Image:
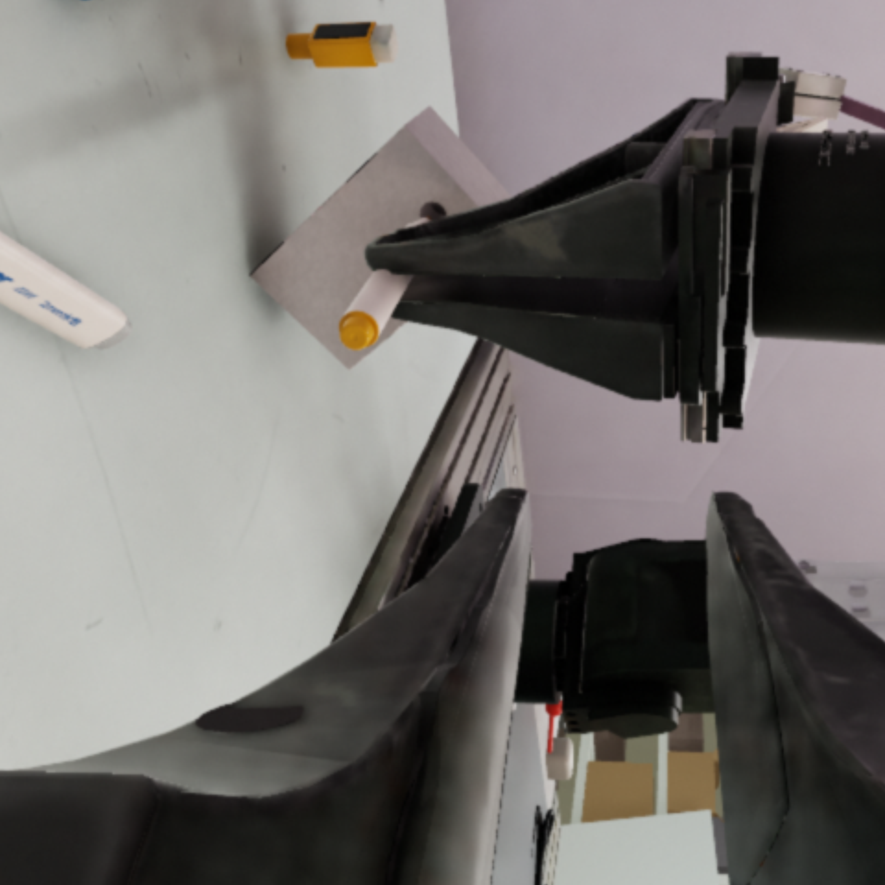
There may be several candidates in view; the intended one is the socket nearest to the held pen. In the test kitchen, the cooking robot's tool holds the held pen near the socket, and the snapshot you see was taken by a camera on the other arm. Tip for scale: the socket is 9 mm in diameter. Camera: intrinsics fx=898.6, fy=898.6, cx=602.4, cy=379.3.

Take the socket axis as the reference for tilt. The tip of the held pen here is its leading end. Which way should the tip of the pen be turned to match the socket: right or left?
Right
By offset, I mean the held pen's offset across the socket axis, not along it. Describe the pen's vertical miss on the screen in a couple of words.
Too far up
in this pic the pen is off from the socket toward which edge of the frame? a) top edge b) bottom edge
a
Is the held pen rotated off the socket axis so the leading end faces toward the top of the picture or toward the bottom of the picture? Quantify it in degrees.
0°
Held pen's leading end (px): [428, 219]
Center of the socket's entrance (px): [433, 215]
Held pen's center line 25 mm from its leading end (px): [411, 245]
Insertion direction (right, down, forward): [0.08, -0.46, 0.88]
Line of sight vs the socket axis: 23°
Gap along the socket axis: 10.2 mm
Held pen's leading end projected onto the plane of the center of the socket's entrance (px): [436, 209]
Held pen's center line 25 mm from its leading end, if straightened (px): [406, 245]
